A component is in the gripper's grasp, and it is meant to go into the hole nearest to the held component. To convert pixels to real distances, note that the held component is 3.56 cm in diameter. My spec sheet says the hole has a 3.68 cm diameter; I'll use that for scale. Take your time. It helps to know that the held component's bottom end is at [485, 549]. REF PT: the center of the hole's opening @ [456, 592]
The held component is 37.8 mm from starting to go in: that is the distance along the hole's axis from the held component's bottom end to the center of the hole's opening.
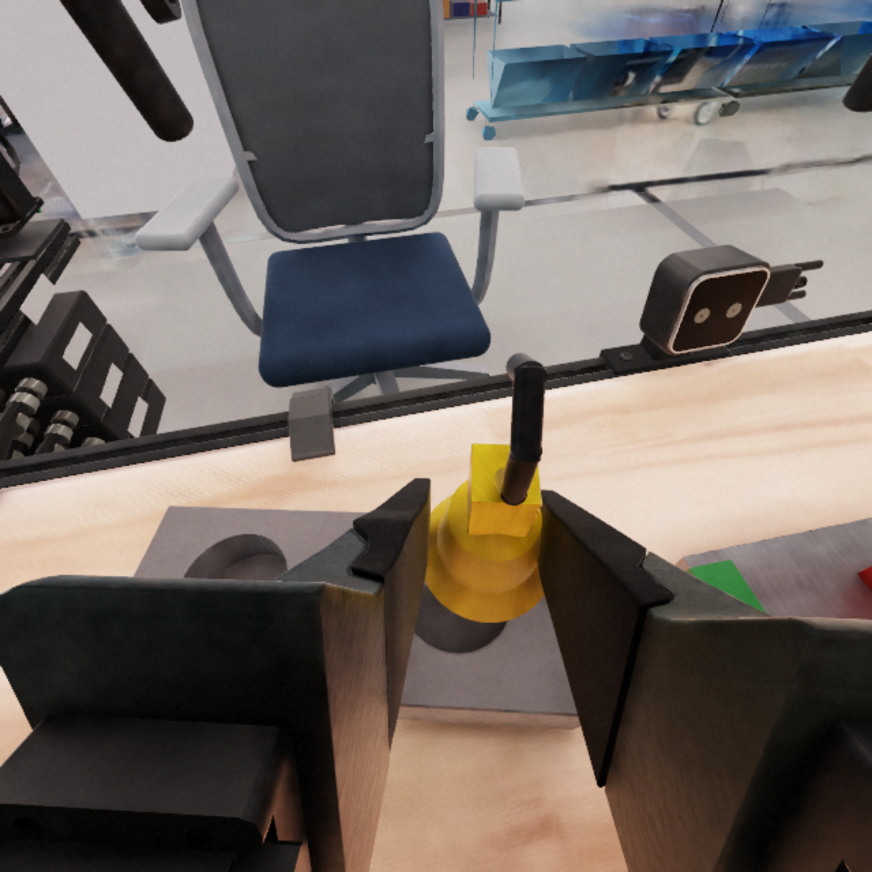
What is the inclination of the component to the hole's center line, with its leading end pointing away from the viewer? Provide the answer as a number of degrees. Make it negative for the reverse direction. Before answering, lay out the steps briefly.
If it were straight, the component would be seen about 24° from end-on
It's seen about 19° from end-on
Its back end leans 24 - 19 = 5° toward the viewer, so its leading end points away from the viewer
=> 5
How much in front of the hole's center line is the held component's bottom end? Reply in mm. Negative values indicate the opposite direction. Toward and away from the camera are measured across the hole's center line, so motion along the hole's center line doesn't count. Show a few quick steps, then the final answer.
Leading end at [485, 549], hole at [456, 592]
Gap along the axis ≈ 37.8 mm
Pushed straight in, it lands at [478, 597]
Its miss has a component of 1.5 px toward the viewer
Scale that way ≈ 3.03 px/mm
Offset = 1.5 / 3.03 = 0.5 mm
=> 0.5
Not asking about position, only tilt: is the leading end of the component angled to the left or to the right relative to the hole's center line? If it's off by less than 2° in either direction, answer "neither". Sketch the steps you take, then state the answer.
Leading end at [485, 549]
50 mm back along its center line: [510, 451]
If it were straight, that would be at [505, 426]
The difference has a component of 6.7 px to the right
At about 6.08 px/mm, that's 6.7 / 6.08 = 1.1 mm
Its back end leans asin(1.1 / 50) = 1° that way, so its leading end points to the left
=> neither
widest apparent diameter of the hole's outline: 113 px
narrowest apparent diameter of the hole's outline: 109 px
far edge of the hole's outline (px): [462, 541]
